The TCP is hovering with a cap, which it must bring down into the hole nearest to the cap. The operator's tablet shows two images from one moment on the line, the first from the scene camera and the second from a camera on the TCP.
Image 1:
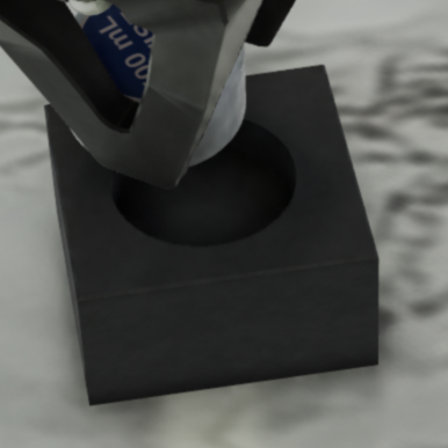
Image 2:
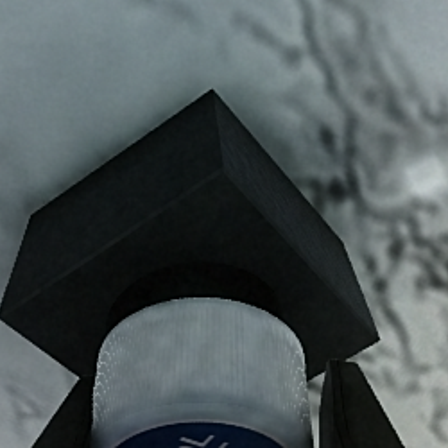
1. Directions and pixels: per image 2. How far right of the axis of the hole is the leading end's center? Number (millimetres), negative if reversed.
0.7

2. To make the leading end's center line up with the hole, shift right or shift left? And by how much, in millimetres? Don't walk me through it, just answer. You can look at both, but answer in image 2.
left, 0.7 mm

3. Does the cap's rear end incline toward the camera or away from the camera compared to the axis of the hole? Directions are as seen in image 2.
away

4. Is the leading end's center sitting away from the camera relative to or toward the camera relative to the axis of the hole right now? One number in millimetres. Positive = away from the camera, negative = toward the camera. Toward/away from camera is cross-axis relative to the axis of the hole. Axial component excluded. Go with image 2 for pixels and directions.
-8.6

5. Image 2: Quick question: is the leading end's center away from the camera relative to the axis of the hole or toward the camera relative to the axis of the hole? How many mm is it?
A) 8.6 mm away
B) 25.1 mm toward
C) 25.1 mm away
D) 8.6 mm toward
D

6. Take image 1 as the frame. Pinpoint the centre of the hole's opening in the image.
[202, 178]

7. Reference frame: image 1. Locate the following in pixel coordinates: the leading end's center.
[154, 102]

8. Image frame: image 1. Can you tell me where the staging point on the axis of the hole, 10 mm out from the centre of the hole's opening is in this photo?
[200, 136]

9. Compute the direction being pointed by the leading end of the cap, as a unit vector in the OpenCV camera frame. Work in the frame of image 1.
[0.08, 0.61, 0.79]

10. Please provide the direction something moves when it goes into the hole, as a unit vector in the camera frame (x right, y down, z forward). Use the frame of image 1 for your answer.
[0.12, 0.69, 0.72]

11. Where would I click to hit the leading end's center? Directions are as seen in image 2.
[201, 365]

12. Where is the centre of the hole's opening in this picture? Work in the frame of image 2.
[195, 331]

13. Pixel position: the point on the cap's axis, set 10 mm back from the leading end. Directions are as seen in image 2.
[200, 433]

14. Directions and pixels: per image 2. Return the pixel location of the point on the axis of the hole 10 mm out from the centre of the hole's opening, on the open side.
[198, 380]

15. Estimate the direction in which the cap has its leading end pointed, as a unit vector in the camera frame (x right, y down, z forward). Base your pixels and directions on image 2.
[-0.02, -0.52, 0.86]

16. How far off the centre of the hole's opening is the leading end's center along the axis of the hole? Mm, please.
14.1 mm

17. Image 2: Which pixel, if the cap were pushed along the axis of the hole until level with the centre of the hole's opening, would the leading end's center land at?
[198, 294]

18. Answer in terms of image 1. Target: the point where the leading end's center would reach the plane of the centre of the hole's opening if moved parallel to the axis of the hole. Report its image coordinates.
[159, 161]

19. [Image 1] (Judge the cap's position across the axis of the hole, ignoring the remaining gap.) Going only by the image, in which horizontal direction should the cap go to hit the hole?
Rightward

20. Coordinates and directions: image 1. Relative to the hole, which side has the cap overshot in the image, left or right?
Left

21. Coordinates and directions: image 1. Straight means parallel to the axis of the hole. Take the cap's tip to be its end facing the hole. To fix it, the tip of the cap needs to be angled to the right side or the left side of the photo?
It needs to be angled to the right side.
